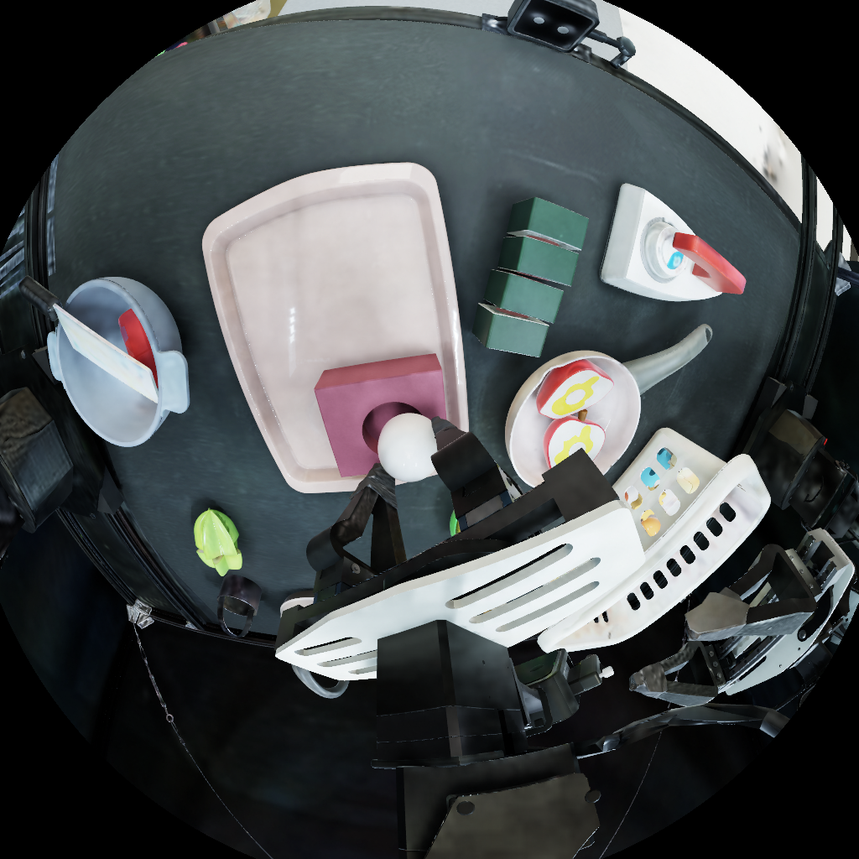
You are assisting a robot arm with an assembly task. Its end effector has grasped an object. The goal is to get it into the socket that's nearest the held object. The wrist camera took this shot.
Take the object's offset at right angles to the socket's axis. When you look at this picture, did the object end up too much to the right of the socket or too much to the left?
right
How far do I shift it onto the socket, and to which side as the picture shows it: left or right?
9.5 mm to the left
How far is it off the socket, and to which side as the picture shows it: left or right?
9.5 mm to the right
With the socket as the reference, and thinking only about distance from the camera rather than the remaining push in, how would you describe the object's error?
Further from the camera than the target
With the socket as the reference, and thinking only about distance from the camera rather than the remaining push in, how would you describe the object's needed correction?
Closer to the camera
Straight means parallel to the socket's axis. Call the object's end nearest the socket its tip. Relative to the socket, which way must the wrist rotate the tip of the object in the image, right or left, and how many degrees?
Left, 7 degrees
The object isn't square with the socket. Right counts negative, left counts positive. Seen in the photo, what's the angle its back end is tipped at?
7°
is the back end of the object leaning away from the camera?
no
